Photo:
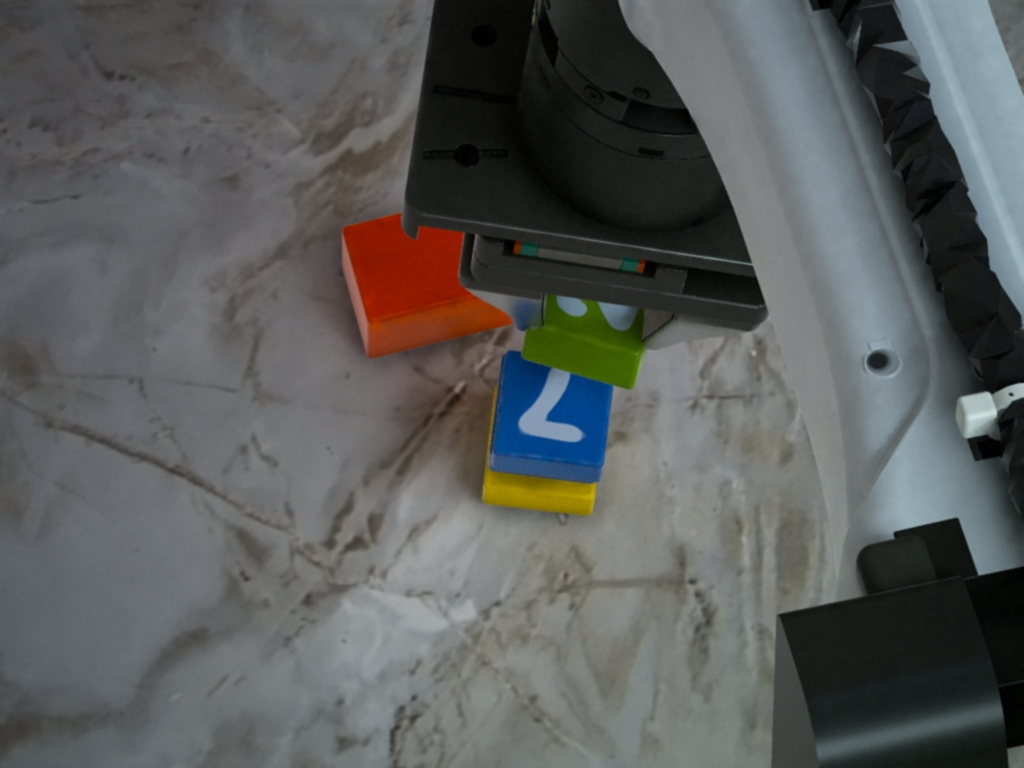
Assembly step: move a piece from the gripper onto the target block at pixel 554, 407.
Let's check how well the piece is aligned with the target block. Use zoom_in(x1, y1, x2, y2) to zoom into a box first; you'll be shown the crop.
zoom_in(360, 200, 730, 570)
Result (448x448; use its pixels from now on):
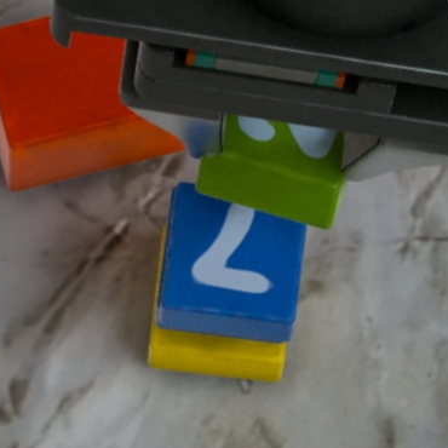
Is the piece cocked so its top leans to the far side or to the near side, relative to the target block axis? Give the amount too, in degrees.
far side, 23°
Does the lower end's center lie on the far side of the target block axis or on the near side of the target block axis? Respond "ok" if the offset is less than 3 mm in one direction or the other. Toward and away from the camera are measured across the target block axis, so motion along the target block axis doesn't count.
far side
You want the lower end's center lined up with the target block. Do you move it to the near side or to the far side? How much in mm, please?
near side, 11.1 mm
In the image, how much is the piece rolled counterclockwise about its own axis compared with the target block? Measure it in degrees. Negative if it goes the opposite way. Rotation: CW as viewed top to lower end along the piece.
-11
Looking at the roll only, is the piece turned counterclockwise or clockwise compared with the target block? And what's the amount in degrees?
clockwise, 11°
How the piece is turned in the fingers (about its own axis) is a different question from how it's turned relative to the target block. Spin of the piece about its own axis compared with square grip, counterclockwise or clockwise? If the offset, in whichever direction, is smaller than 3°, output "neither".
clockwise
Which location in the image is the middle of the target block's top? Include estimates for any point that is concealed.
(236, 250)
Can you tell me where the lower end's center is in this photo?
(279, 165)
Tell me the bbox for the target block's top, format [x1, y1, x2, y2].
[161, 179, 310, 322]
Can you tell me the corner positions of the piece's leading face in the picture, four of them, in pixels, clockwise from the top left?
(230, 97), (364, 136), (329, 234), (192, 194)
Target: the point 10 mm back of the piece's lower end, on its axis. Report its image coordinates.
(286, 131)
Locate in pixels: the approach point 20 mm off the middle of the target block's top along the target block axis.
(240, 219)
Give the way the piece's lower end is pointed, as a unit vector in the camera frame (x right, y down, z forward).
[-0.12, 0.66, 0.74]
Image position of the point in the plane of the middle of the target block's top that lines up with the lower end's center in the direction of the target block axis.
(273, 205)
